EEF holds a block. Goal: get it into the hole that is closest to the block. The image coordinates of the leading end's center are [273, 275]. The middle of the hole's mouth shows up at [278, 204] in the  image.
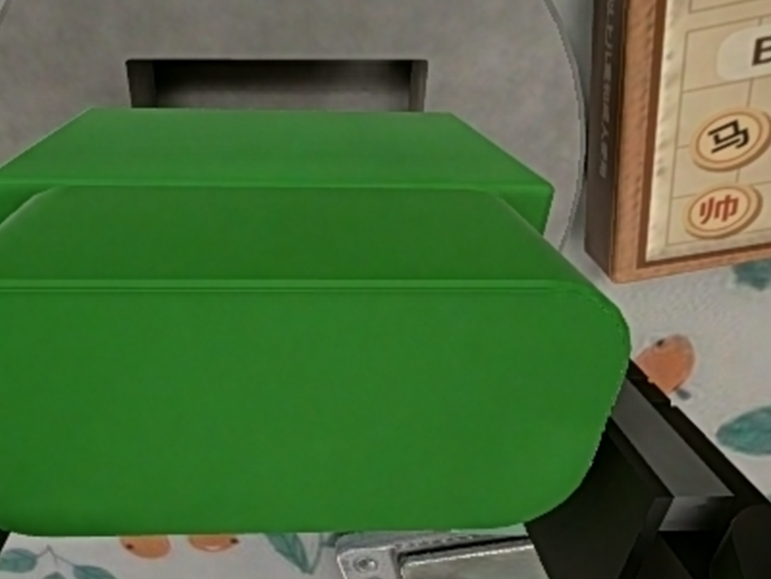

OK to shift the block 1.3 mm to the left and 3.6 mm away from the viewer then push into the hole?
Not yet. That move goes the wrong way. Swing the block's rear end 4° to the left, pivoting on its leading end. Move the block 1.3 mm to the left and 3.6 mm toward the viewer. Then push it straight in.
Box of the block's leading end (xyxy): [85, 106, 456, 401]
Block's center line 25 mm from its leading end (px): [273, 350]
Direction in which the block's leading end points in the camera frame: [-0.04, -0.47, 0.88]
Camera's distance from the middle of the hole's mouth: 13.2 cm
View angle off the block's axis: 28°
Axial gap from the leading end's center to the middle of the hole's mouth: 29.6 mm
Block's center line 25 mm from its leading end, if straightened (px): [262, 348]
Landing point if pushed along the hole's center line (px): [281, 219]
